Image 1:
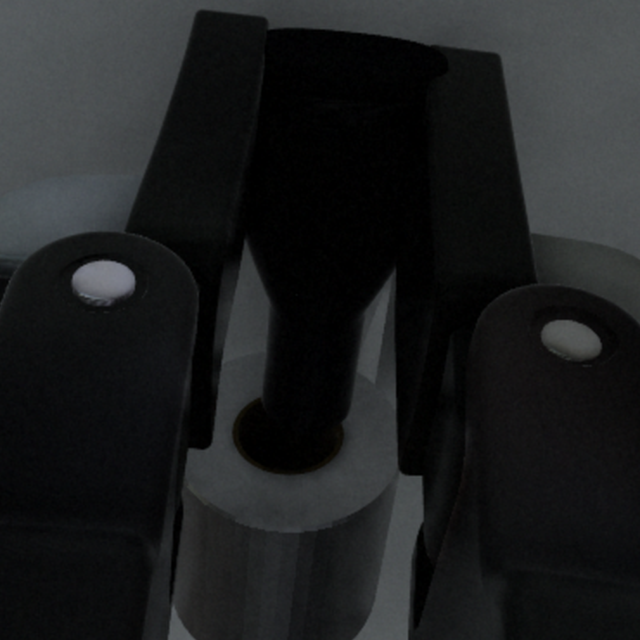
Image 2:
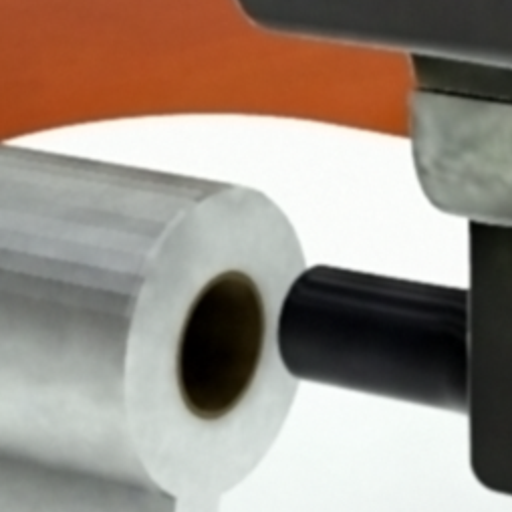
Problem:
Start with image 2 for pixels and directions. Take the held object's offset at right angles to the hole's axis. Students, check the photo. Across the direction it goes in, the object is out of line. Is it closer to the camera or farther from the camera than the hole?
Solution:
Closer
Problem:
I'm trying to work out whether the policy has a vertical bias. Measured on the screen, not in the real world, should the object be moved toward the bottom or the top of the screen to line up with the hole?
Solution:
Bottom
